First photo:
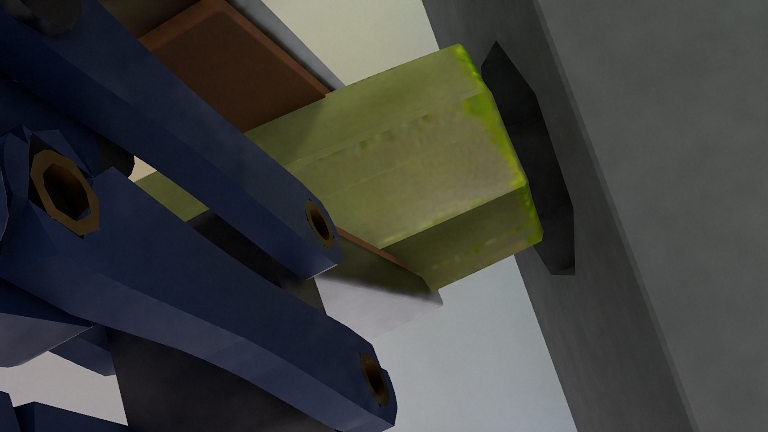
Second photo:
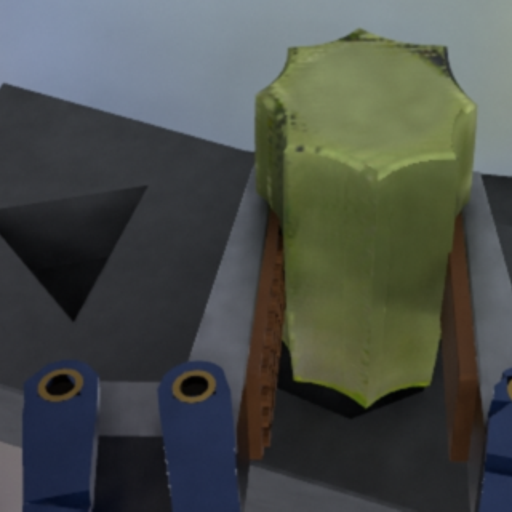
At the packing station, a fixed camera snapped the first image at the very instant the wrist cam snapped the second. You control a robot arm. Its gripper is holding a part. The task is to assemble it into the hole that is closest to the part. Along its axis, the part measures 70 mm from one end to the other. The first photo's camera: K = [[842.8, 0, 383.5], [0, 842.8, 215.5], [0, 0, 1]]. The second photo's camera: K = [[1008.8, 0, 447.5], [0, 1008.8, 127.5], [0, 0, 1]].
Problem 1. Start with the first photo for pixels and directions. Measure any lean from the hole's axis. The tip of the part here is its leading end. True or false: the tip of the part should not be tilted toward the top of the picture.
True
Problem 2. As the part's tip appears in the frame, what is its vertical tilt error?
Tip tilted up
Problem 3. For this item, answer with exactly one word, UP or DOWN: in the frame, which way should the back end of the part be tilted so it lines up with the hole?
UP
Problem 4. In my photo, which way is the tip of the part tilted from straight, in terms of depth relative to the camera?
Toward the camera
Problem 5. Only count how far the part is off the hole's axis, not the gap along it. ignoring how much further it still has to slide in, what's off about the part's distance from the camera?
it's too close
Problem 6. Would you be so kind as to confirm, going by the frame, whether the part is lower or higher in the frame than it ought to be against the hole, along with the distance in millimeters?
Higher, 5 mm
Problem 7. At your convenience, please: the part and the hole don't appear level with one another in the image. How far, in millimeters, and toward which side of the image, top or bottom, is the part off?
Toward the top, 5 mm
